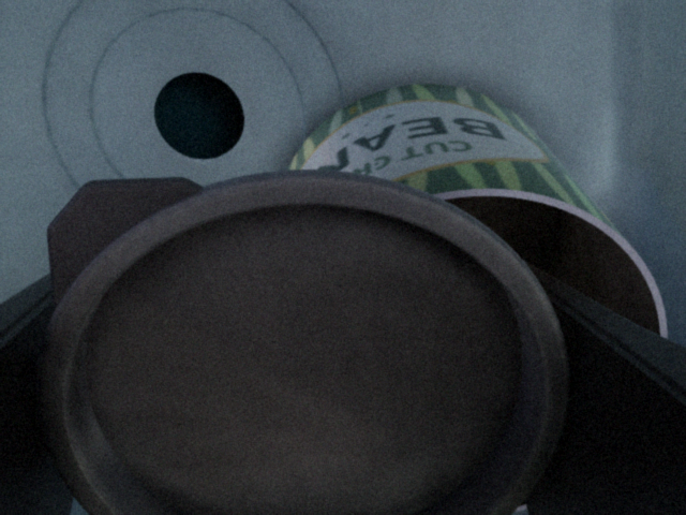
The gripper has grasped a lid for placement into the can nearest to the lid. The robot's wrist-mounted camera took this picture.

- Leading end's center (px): (307, 375)
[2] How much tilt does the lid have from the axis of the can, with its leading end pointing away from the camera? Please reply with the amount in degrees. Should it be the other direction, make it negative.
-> -1
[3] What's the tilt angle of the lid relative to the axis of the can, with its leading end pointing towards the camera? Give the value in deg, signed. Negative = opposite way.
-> +1
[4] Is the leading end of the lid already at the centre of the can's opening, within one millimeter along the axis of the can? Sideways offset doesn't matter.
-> No
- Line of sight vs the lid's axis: 37 degrees
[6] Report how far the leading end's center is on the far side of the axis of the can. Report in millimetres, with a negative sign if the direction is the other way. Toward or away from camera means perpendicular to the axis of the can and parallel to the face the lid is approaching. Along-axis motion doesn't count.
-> -12
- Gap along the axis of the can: 10 mm
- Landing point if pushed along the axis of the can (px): (306, 334)
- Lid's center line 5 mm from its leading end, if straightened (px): (307, 398)
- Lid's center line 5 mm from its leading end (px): (307, 399)
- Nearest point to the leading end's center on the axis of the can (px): (479, 418)
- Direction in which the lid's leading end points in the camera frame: [-0.05, -0.48, 0.88]
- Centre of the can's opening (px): (466, 375)
